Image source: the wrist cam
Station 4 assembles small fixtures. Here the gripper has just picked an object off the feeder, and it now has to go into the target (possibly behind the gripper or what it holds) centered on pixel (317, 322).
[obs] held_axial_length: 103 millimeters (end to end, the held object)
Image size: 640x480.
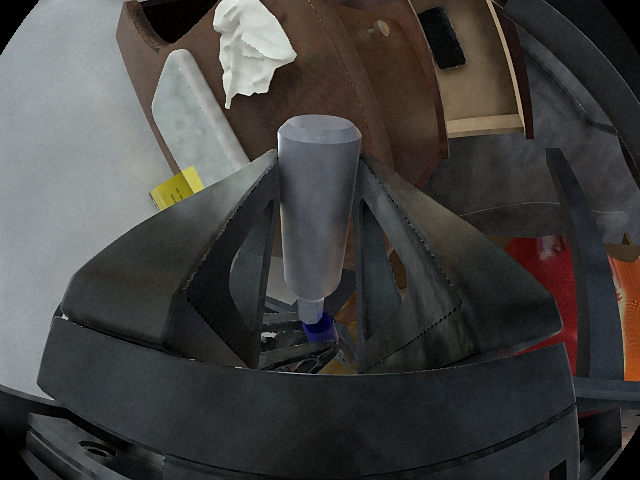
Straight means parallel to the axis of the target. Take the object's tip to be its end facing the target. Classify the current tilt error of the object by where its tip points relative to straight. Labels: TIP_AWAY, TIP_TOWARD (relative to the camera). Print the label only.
TIP_AWAY
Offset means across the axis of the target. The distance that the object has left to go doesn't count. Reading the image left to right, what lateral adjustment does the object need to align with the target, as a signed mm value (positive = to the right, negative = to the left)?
+2.5 mm
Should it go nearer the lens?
Yes
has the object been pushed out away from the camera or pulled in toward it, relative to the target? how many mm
pushed out away from the camera, 3.0 mm
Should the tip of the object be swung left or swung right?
It should be swung right.
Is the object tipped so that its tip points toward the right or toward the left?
Its tip points toward the left.
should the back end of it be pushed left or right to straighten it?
left
